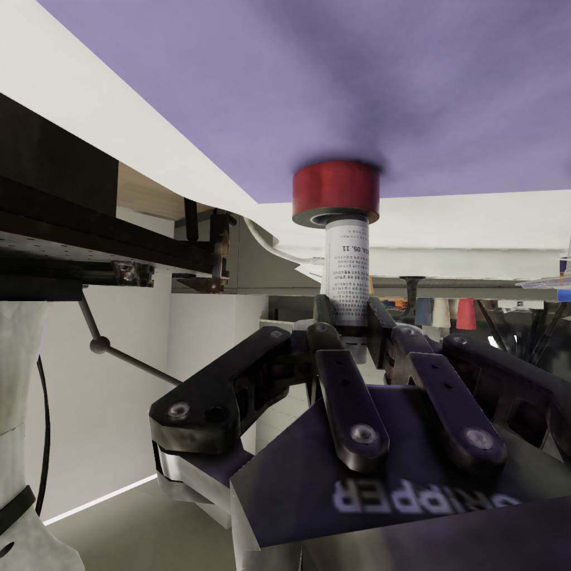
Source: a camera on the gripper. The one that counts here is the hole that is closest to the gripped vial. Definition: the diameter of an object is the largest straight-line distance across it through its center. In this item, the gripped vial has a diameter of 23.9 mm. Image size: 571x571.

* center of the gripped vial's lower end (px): [347, 220]
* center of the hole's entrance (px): [334, 220]
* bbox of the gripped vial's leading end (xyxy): [325, 212, 368, 227]
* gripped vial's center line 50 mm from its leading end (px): [346, 309]
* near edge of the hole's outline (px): [334, 214]
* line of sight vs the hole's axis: 76°
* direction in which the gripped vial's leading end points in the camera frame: [0.04, -0.99, 0.14]
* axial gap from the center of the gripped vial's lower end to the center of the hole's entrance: 3.1 mm
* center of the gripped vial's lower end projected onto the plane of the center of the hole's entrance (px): [347, 215]
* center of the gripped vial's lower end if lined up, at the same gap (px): [334, 225]
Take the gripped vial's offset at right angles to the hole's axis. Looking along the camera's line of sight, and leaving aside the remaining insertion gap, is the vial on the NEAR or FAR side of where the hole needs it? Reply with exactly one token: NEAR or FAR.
NEAR
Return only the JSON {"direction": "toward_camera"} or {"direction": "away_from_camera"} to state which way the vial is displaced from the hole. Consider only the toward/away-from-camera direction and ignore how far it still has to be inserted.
{"direction": "toward_camera"}
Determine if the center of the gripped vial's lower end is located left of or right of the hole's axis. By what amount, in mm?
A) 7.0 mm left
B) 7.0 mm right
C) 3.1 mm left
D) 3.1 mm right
B
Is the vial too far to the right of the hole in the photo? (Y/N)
Y
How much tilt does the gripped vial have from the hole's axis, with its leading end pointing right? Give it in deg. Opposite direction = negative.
0
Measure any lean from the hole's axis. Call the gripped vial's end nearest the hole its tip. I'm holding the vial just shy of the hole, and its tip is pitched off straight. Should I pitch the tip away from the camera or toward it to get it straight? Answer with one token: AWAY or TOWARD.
TOWARD
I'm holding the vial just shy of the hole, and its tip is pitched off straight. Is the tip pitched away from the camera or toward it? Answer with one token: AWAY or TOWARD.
AWAY
